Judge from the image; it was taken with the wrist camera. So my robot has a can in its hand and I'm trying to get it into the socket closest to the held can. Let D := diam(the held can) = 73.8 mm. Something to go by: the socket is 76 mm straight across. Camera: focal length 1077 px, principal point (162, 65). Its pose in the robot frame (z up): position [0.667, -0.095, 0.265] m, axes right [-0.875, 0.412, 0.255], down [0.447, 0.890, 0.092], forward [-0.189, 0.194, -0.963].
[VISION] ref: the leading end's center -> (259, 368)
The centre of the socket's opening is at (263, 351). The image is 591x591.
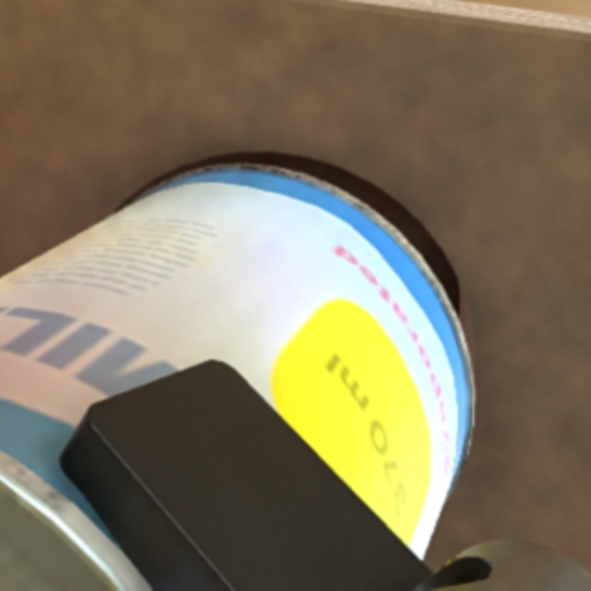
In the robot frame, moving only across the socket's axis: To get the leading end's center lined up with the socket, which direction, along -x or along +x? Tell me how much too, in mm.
0.7 mm +x
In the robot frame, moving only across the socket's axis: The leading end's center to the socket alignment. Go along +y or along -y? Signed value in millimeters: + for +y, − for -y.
1.1
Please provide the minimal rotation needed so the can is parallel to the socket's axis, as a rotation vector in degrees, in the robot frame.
[-7, -14, 1]
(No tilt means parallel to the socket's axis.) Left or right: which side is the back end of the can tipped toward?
Left
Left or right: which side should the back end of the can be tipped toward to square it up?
Right
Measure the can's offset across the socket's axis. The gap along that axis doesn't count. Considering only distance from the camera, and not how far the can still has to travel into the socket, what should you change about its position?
Move it farther from the camera
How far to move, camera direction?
1.3 mm away from the camera.
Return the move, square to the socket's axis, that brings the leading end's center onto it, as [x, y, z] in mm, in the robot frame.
[0.7, 1.1, -0.2]
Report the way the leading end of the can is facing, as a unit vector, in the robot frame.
[-0.60, 0.23, -0.77]
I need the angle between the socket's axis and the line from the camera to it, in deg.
24
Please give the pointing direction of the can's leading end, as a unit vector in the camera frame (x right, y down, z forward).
[0.42, -0.14, 0.90]
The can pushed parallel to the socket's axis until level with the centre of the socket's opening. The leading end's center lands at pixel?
(264, 345)
